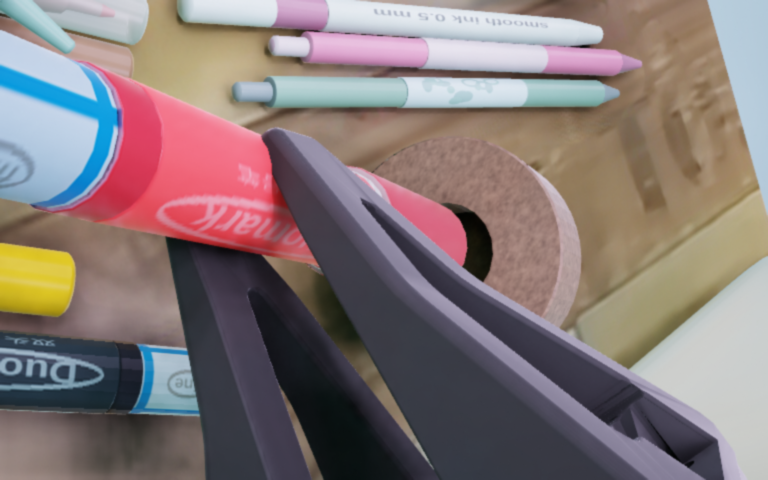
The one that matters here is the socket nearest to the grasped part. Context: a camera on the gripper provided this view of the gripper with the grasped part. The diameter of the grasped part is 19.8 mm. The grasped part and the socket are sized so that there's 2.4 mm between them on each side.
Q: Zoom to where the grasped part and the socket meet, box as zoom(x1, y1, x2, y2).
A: zoom(350, 160, 570, 380)
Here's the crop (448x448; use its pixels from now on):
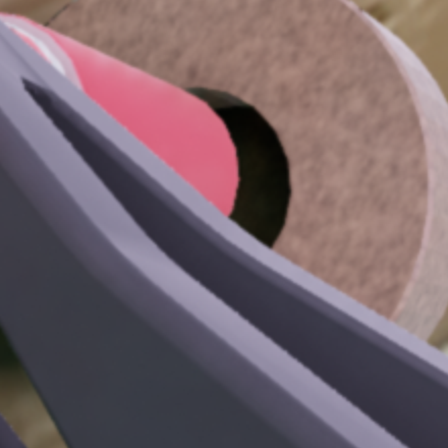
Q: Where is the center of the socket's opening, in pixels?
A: [190, 189]
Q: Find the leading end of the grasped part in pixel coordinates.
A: [152, 177]
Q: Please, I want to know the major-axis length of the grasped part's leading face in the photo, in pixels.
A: 184
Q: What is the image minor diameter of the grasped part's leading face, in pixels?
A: 171
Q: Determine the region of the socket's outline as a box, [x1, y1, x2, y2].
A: [95, 88, 290, 293]
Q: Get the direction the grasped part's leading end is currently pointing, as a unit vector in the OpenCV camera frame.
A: [0.38, 0.11, 0.92]
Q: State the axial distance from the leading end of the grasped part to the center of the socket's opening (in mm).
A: 22.1
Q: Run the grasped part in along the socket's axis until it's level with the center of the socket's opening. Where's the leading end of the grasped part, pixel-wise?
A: [219, 198]
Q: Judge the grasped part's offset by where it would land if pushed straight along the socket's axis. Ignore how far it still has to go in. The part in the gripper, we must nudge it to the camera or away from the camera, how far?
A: Away from the camera, 3.7 mm.
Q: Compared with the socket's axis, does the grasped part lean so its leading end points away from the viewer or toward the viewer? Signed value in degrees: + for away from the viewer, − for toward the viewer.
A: 1
